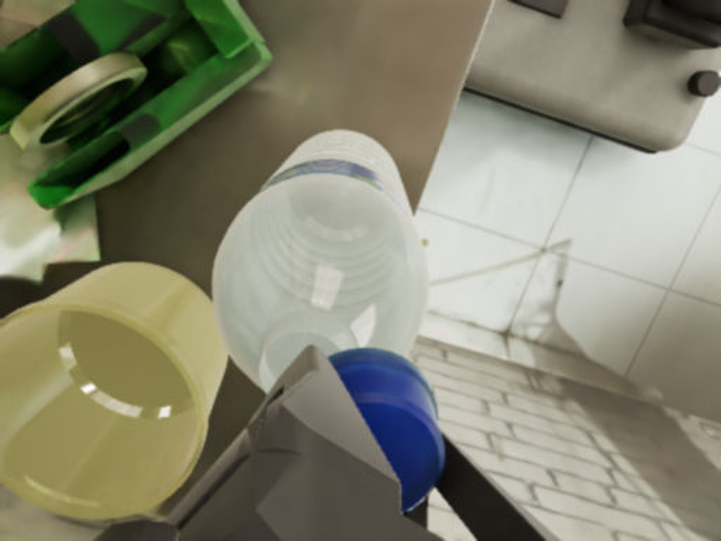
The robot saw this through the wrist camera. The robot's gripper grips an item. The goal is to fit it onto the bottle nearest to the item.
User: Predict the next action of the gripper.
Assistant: Tilt the item's rear end 3° to the left, pivoting on its leading end. Move the item 16.8 mm to the left and 5.0 mm away from the viewer. Then push it straight on.
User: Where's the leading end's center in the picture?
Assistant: (363, 412)
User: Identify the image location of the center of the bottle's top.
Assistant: (304, 373)
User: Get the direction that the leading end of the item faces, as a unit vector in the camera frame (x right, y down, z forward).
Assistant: [-0.05, -0.33, 0.94]
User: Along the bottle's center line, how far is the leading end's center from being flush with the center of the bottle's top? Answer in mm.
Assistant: 26.4 mm
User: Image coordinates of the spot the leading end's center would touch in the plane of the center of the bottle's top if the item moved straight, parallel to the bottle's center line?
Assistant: (364, 364)
